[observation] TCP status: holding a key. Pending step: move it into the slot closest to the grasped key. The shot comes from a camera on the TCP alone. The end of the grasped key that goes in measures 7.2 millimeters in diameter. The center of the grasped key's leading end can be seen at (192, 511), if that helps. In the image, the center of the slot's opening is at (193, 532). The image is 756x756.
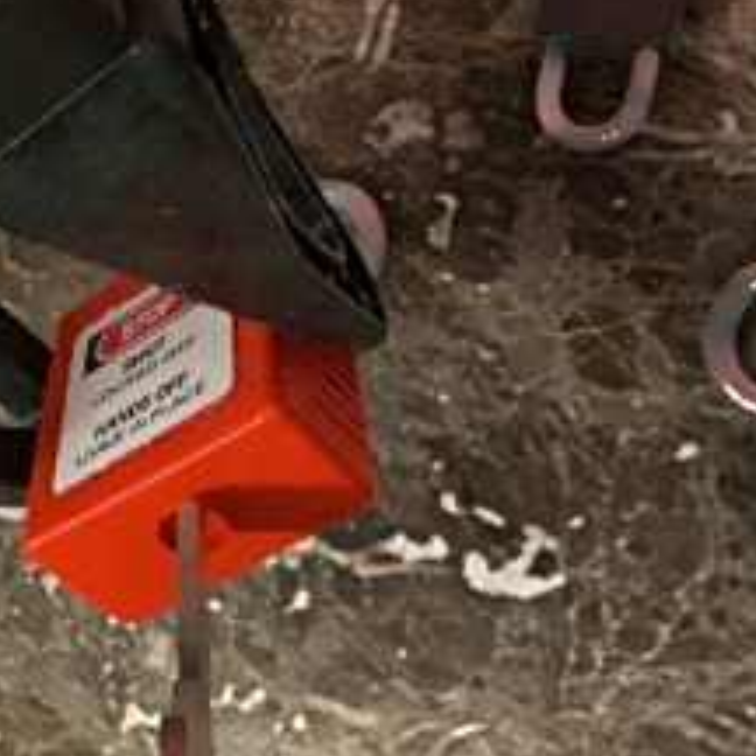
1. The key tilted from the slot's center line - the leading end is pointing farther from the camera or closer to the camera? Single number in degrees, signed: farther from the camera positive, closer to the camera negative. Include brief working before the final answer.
If it were straight, the key would be seen about 48° from end-on
It's seen about 41° from end-on
Its back end leans 48 - 41 = 7° closer to the camera, so its leading end points farther from the camera
Final answer: 7

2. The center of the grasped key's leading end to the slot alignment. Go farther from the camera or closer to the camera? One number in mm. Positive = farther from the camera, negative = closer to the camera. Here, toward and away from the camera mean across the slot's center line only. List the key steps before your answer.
Leading end at (192, 511), slot at (193, 532)
Gap along the axis ≈ 1.3 mm
Pushed straight in, it lands at (192, 503)
Its miss has a component of 28.9 px closer to the camera
Scale that way ≈ 5.77 px/mm
Offset = 28.9 / 5.77 = 5.0 mm
Final answer: 5.0
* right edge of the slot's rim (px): (230, 532)
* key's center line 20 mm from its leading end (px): (193, 643)
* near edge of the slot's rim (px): (193, 508)
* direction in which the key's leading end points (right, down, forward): [0.00, -0.42, 0.91]
